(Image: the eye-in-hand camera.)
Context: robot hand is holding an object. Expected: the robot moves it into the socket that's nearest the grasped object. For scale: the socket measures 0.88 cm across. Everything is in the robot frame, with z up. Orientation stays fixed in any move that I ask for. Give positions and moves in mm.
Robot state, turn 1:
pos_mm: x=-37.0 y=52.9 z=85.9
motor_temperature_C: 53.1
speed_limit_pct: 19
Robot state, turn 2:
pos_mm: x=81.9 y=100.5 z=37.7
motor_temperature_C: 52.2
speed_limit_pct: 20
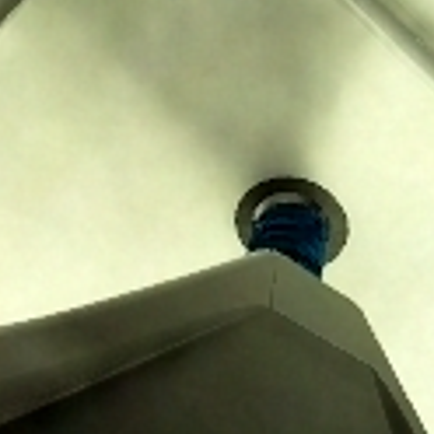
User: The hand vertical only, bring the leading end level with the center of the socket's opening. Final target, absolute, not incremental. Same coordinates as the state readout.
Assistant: x=81.9 y=100.5 z=36.4
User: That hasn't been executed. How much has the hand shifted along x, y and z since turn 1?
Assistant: x=118.9 y=47.6 z=-48.2
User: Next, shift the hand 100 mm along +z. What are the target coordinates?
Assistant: x=81.9 y=100.5 z=137.7
